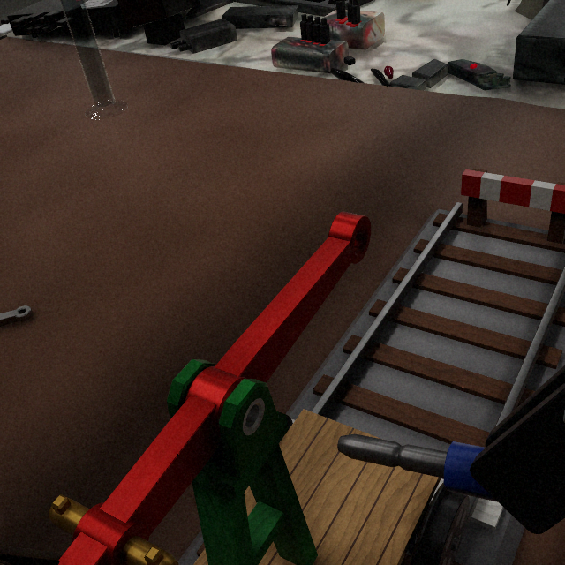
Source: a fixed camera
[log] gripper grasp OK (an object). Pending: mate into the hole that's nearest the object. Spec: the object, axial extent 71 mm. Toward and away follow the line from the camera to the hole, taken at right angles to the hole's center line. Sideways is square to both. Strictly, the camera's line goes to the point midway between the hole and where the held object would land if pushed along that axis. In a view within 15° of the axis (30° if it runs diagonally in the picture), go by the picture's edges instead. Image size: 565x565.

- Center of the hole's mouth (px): [253, 416]
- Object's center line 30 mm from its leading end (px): [443, 464]
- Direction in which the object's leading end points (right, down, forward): [-0.89, -0.08, 0.46]
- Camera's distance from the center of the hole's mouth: 20.6 cm
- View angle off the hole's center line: 63 degrees
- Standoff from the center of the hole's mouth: 29.3 mm
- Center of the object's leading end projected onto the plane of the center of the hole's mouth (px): [256, 409]
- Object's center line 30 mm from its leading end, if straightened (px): [440, 483]
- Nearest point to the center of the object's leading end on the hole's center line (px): [337, 451]
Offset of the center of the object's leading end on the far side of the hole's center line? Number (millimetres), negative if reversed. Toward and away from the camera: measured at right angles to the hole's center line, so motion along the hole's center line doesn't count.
0.2
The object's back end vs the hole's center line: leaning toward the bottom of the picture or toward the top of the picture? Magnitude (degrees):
Up, 10 degrees
